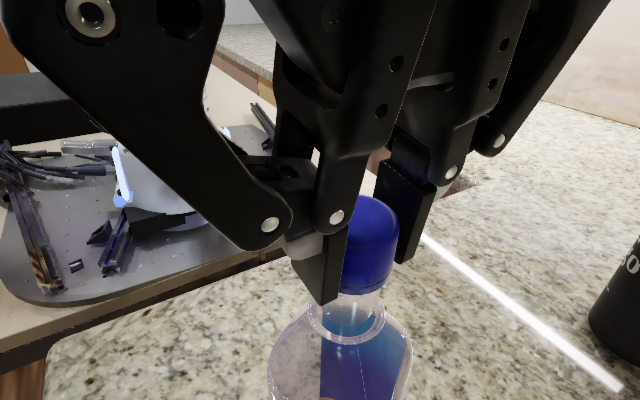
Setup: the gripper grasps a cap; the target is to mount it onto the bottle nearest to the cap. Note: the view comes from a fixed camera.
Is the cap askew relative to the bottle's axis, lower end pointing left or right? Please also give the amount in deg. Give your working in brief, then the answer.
Lower end at (351, 262)
20 mm back along its center line: (355, 223)
If it were straight, that would be at (355, 220)
The difference has a component of 0.5 px right
At about 2.87 px/mm, that's 0.5 / 2.87 = 0.2 mm
Its top leans asin(0.2 / 20) = 1° that way, so its lower end points left
So: Left, 1°
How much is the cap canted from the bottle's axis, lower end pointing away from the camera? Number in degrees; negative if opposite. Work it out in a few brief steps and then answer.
Lower end at (351, 262)
20 mm back along its center line: (355, 223)
If it were straight, that would be at (355, 220)
The difference has a component of 2.7 px towards the camera
At about 1.69 px/mm, that's 2.7 / 1.69 = 1.6 mm
Its top leans asin(1.6 / 20) = 5° that way, so its lower end points away from the camera
So: 5
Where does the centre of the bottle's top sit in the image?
(349, 276)
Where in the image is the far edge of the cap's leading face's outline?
(354, 235)
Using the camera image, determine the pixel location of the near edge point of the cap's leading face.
(348, 295)
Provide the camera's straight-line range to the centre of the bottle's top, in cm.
14.1 cm
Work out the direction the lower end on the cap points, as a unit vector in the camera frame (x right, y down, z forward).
[-0.02, 0.79, 0.61]
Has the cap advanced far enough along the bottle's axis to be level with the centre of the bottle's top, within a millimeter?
No
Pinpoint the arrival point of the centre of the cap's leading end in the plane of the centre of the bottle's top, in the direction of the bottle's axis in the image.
(350, 276)
